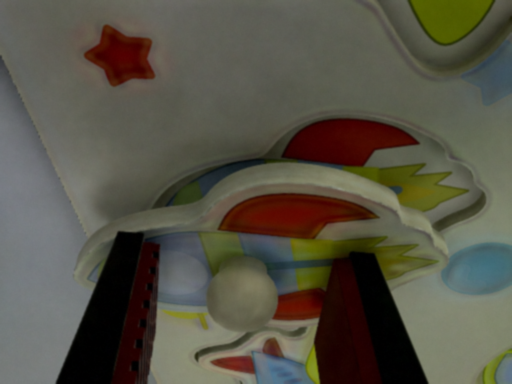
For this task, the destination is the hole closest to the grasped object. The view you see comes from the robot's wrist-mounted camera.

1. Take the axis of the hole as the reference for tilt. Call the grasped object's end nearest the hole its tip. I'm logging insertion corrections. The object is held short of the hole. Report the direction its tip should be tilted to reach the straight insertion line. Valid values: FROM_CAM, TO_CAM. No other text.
FROM_CAM
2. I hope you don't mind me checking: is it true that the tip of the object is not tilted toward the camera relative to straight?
No
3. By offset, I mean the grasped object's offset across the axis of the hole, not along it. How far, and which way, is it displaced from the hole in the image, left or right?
11.4 mm left
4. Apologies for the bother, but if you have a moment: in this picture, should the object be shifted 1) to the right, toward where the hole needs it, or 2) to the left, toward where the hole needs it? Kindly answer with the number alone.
1
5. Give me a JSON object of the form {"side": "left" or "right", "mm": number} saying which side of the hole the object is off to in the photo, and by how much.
{"side": "left", "mm": 11.4}
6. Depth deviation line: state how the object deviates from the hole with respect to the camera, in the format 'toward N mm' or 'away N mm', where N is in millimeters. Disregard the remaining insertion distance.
toward 4.2 mm
